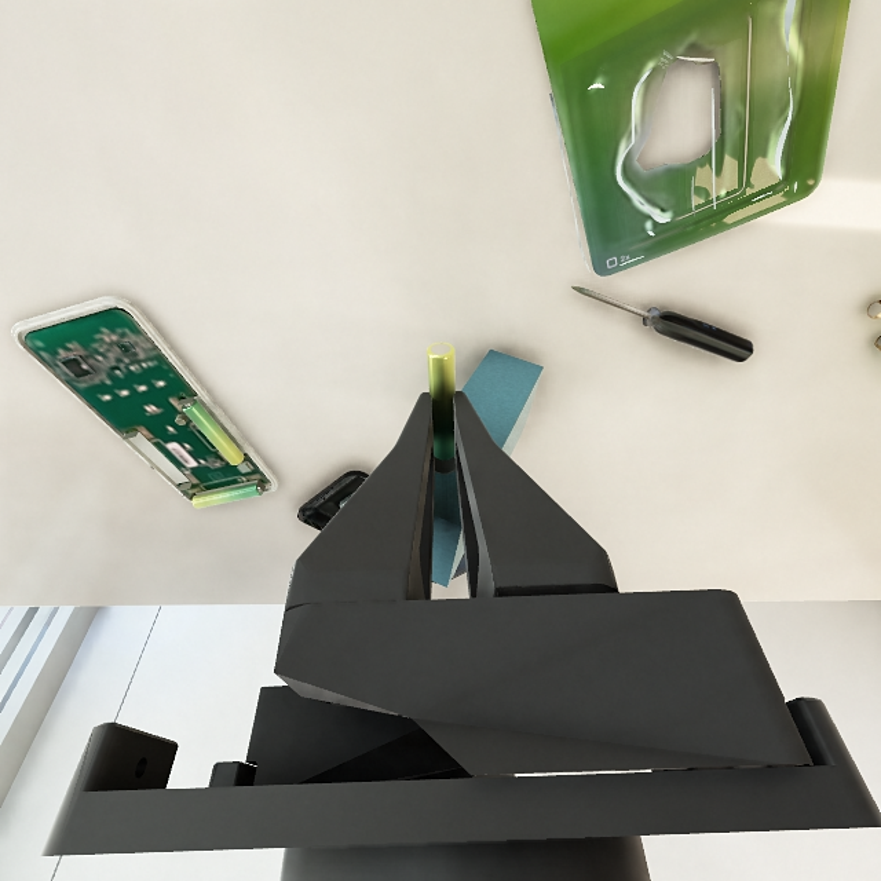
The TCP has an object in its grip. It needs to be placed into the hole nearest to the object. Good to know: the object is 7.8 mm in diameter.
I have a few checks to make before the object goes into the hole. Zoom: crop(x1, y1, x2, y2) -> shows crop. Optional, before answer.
crop(370, 380, 510, 520)
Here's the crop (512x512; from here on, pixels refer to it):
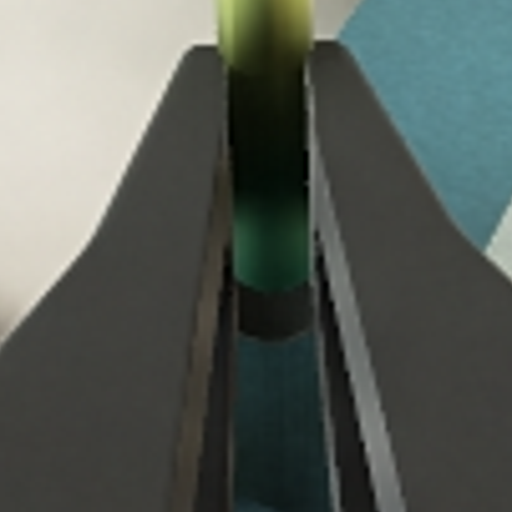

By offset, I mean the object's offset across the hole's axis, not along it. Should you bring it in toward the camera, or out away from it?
In toward the camera

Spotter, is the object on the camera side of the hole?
No

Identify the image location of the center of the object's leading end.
[273, 270]

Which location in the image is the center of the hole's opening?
[266, 300]

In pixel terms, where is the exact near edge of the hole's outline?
[260, 338]

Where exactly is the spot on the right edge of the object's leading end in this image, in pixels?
[316, 273]

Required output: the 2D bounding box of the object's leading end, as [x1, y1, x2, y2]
[231, 241, 315, 301]

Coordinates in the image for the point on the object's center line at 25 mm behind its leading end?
[265, 58]

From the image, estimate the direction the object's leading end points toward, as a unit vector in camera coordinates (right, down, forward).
[0.03, 0.72, 0.70]

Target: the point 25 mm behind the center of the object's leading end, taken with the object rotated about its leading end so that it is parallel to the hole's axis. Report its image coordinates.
[308, 62]

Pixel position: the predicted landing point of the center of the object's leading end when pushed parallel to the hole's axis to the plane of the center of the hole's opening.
[271, 283]

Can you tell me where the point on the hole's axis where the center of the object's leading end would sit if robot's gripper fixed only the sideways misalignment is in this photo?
[268, 288]
